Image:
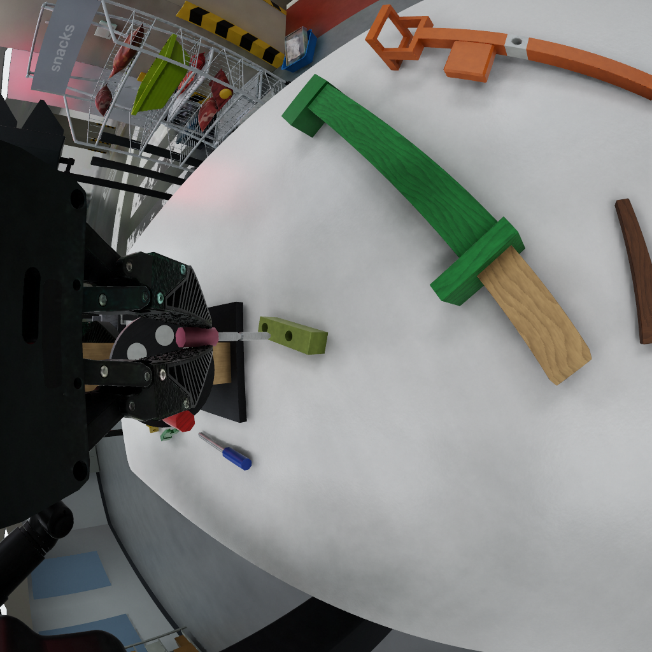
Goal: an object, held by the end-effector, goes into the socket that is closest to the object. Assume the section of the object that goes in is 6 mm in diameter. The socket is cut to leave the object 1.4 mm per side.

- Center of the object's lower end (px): (269, 335)
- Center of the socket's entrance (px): (288, 336)
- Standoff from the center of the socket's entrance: 2.04 cm
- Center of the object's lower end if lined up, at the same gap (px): (269, 336)
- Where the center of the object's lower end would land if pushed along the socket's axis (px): (288, 335)

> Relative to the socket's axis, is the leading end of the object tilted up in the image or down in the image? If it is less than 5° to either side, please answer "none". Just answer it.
none

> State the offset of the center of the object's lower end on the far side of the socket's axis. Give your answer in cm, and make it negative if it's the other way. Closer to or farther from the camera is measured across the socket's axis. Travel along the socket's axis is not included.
+0.01

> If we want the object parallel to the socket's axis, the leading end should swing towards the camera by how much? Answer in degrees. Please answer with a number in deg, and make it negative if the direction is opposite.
+9

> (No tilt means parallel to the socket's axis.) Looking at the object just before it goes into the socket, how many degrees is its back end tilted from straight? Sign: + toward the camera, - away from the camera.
+9°
